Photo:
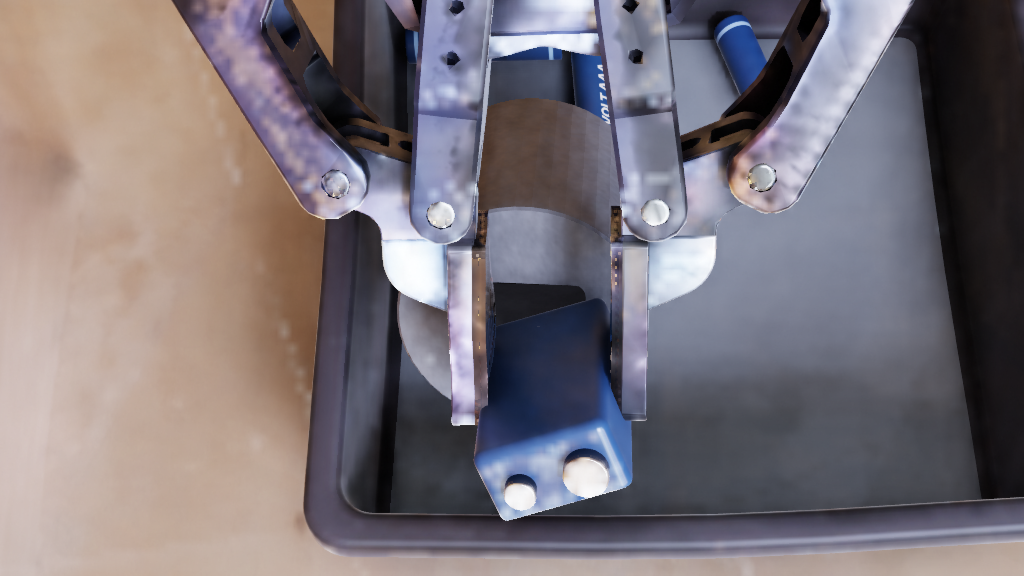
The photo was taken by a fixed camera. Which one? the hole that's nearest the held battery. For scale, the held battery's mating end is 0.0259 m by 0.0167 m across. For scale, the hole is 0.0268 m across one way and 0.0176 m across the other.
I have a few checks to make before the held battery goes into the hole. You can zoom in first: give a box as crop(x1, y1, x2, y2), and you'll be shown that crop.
crop(340, 190, 710, 560)
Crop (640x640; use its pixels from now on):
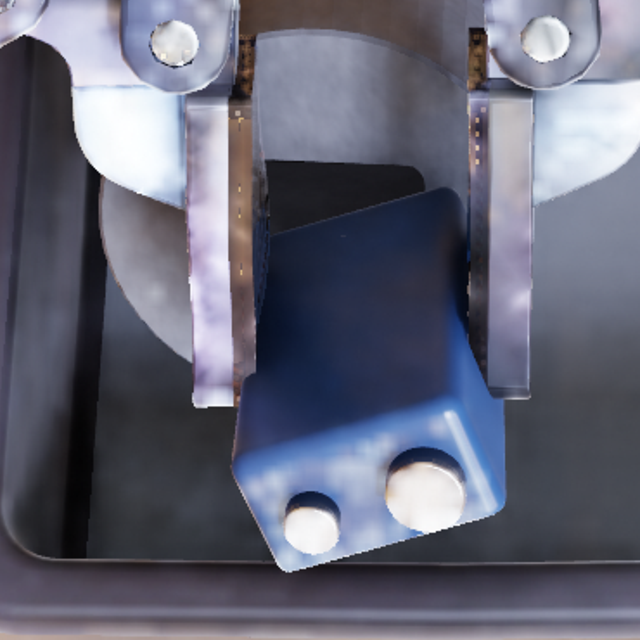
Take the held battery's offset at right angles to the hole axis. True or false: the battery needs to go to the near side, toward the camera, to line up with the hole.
True
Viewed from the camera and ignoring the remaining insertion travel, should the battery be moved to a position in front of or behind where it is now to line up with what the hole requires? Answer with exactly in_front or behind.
in_front
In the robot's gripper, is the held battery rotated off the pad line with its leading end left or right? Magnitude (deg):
Right, 1°
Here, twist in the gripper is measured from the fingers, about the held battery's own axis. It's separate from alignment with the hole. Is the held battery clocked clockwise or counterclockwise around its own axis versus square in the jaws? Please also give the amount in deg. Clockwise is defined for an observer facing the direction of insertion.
Counterclockwise, 18°
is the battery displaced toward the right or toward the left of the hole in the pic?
toward the right
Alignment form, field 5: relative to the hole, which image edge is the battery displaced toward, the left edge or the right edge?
Right edge
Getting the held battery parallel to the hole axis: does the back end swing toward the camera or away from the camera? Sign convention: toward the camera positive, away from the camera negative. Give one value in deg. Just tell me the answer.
-1
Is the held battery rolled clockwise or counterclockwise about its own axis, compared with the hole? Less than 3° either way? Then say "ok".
Counterclockwise
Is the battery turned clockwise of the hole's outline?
No.
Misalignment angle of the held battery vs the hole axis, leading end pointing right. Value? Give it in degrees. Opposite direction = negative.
-1
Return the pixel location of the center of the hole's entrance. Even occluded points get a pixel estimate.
[315, 224]
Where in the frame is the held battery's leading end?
[380, 260]
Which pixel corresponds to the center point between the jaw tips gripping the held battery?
[365, 369]
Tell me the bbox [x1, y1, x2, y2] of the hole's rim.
[202, 157, 428, 290]
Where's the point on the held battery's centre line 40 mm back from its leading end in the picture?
[371, 458]
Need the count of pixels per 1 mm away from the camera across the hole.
7.1
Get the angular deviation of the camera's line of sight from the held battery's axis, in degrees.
32°
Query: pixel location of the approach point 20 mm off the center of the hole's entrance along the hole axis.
[305, 316]
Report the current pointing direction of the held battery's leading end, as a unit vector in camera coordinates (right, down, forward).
[0.05, -0.50, 0.86]
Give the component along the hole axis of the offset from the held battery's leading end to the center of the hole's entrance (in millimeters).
5 mm
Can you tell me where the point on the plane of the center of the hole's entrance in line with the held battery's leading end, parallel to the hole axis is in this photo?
[382, 240]
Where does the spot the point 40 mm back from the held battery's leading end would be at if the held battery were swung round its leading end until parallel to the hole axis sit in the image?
[366, 461]
